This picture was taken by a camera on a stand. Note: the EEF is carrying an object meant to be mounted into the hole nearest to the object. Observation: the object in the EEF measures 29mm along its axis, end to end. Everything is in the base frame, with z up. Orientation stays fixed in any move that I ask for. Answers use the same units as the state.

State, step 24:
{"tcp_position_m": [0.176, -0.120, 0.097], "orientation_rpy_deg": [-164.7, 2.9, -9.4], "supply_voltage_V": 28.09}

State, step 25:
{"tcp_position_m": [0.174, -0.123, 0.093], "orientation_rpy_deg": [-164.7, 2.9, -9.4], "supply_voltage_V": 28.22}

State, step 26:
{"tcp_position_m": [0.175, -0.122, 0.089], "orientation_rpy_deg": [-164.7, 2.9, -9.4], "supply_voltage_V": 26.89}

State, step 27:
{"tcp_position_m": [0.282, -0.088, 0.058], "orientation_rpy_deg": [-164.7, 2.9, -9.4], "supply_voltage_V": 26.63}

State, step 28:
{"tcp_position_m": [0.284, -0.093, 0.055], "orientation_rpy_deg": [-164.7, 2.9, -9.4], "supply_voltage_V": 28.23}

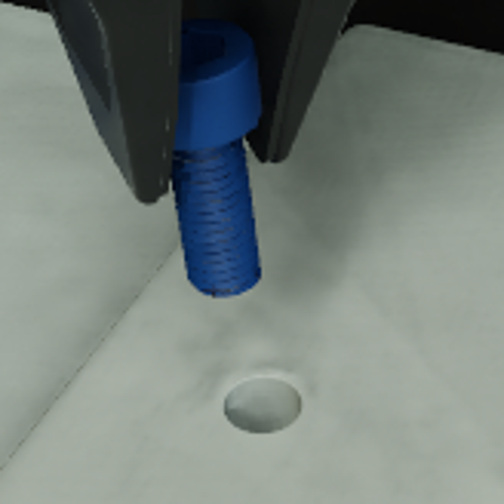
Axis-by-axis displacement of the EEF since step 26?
[0.109, 0.029, -0.034]
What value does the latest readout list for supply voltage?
28.23 V
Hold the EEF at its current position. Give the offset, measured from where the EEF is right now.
[0.000, 0.000, 0.000]
